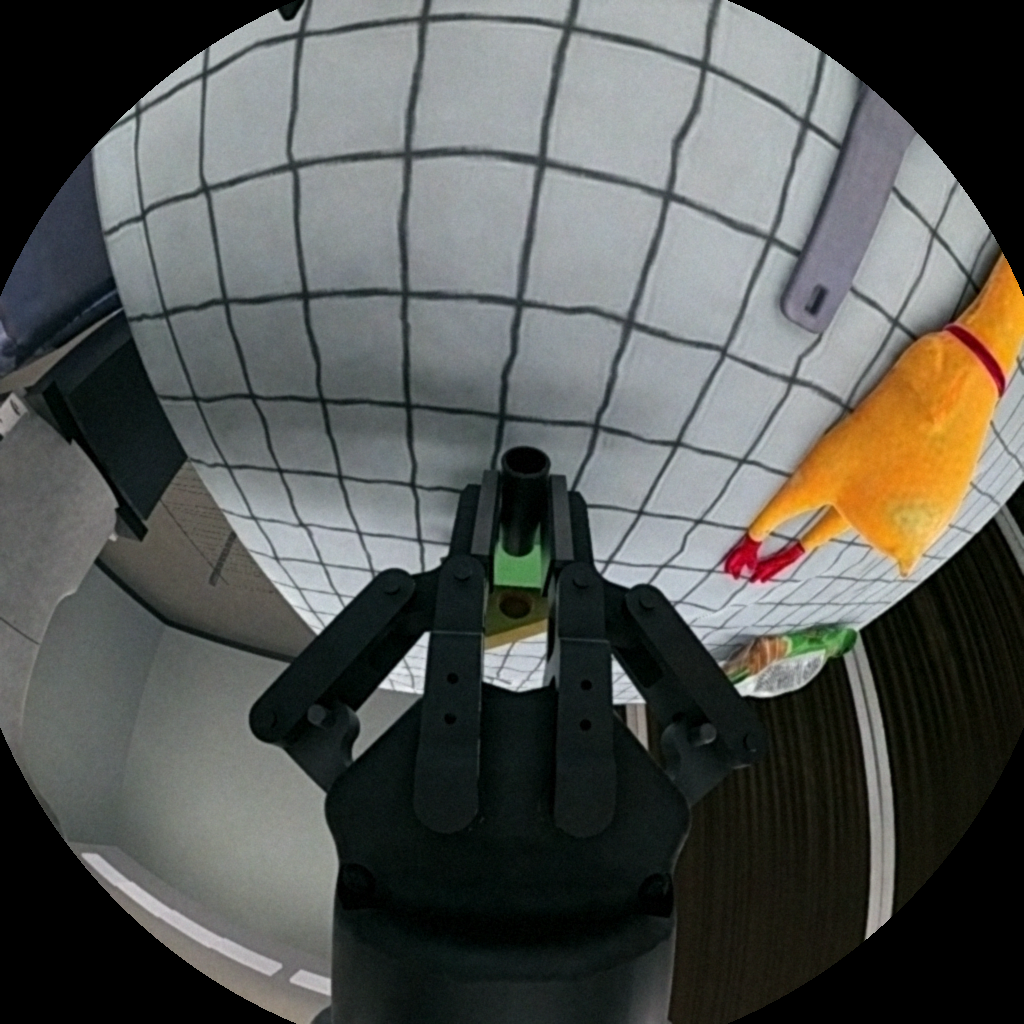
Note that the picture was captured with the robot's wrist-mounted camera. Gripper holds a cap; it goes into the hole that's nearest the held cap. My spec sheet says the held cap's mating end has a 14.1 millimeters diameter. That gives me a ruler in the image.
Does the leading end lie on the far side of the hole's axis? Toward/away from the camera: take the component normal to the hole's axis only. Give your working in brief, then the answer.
Leading end at [517, 543], hole at [515, 603]
Gap along the axis ≈ 45.0 mm
Pushed straight in, it lands at [511, 595]
Its miss has a component of 6.9 px away from the camera
Scale that way ≈ 1.79 px/mm
Offset = 6.9 / 1.79 = 3.9 mm
Answer: Yes

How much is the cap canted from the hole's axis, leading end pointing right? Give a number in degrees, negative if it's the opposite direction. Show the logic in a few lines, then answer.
Leading end at [517, 543]
30 mm back along its center line: [522, 490]
If it were straight, that would be at [523, 493]
The difference has a component of 1.2 px left
At about 2.95 px/mm, that's 1.2 / 2.95 = 0.4 mm
Its rear end leans asin(0.4 / 30) = 1° that way, so its leading end points right
Answer: 1

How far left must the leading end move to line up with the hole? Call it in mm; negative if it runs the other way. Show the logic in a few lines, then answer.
Leading end at [517, 543], hole at [515, 603]
Gap along the axis ≈ 45.0 mm
Pushed straight in, it lands at [511, 595]
Its miss has a component of 5.4 px left
Scale that way ≈ 2.03 px/mm
Offset = 5.4 / 2.03 = 2.7 mm
Answer: -2.7

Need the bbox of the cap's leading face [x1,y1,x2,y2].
[500, 530, 534, 557]

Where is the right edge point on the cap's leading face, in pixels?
[534, 546]

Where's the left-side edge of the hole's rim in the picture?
[498, 600]

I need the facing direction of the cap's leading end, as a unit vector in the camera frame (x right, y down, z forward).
[-0.05, 0.67, 0.74]

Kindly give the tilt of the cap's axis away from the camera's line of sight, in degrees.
37°
